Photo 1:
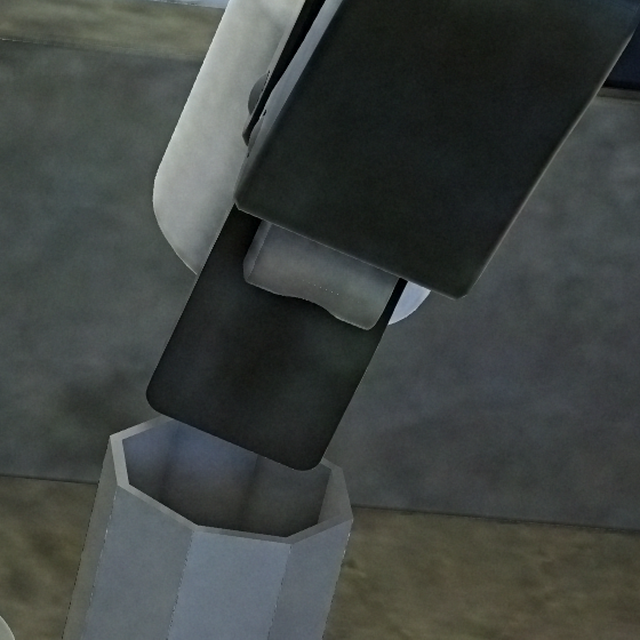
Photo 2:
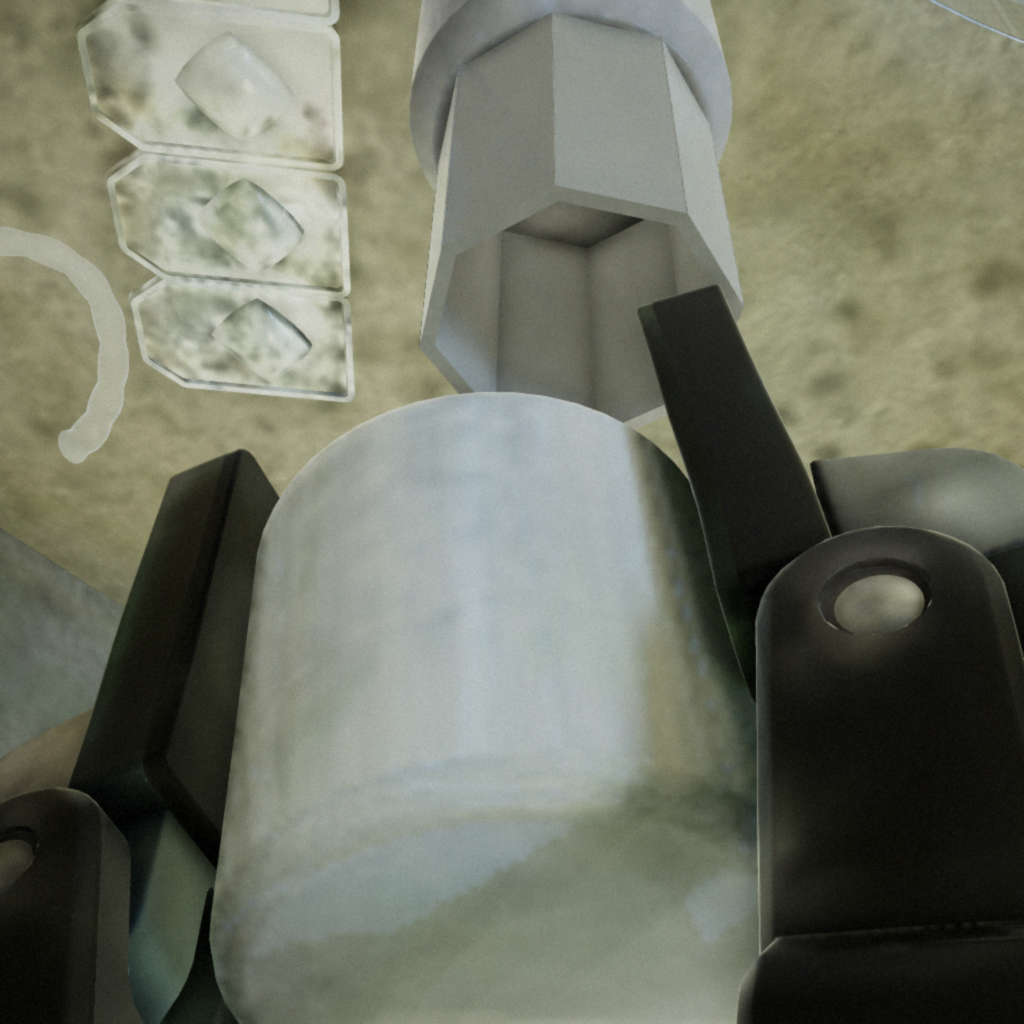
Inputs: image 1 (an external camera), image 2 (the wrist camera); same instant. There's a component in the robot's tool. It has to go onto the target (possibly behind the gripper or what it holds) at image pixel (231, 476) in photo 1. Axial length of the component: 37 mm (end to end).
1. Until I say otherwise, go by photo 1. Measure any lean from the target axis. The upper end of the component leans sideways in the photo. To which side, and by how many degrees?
Right, 7.8°

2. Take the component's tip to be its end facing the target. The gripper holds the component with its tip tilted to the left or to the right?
The tip is tilted to the left.

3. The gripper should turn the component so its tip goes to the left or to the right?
So the tip goes to the right.

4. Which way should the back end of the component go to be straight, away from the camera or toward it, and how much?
Away from the camera, 6.9 degrees.

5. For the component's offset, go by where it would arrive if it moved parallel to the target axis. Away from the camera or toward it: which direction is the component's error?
Away from the camera.

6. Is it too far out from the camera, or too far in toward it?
Too far out from the camera, 8.2 mm.
